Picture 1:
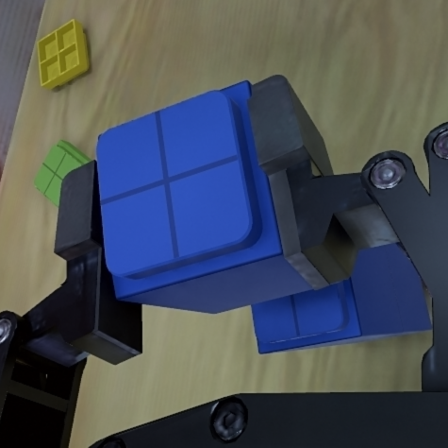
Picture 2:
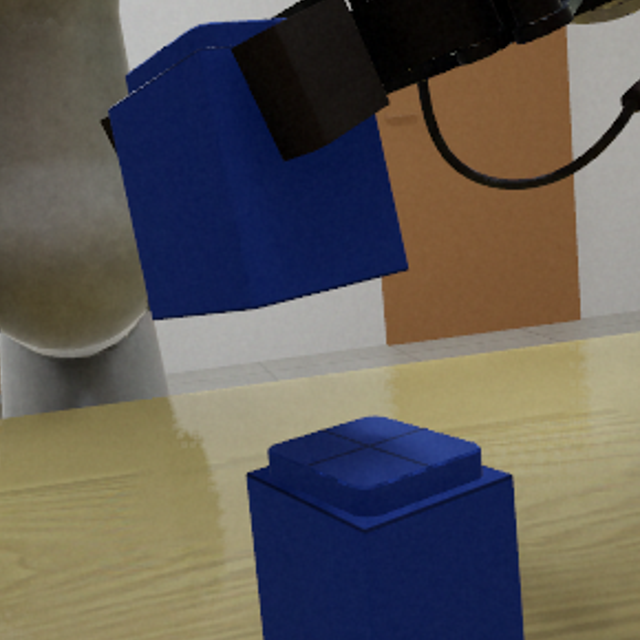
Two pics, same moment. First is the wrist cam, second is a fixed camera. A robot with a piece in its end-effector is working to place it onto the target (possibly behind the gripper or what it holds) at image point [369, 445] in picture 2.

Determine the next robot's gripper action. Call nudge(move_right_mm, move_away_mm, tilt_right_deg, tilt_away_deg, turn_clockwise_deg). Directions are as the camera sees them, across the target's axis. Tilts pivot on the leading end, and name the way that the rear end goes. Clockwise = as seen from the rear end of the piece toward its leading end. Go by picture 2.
nudge(13.3, -0.4, 7, -6, 3)
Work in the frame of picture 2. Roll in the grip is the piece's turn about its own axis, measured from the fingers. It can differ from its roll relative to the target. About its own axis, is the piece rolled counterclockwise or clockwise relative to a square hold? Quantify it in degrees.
clockwise, 6°
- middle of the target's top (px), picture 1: [290, 287]
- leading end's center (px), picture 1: [262, 230]
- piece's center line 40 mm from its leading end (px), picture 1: [176, 185]
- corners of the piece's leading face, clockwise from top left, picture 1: [192, 186], [312, 147], [343, 281], [212, 314]
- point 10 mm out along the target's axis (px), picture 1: [272, 285]
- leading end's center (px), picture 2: [274, 296]
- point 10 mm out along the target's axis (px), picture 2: [364, 388]
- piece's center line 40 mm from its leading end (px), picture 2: [225, 65]
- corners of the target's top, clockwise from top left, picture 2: [258, 446], [374, 411], [491, 445], [362, 490]
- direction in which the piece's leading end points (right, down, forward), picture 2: [0.21, 0.98, 0.01]
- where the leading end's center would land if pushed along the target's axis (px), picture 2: [290, 448]
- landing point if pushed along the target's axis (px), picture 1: [311, 242]
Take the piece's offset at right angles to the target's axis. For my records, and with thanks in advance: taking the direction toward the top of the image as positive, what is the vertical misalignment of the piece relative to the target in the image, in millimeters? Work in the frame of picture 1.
+12.6 mm
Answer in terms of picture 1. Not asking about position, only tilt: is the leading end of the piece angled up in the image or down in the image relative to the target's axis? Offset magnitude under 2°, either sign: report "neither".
down
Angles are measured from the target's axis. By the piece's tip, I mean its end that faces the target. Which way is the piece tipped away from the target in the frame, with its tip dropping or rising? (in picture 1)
dropping
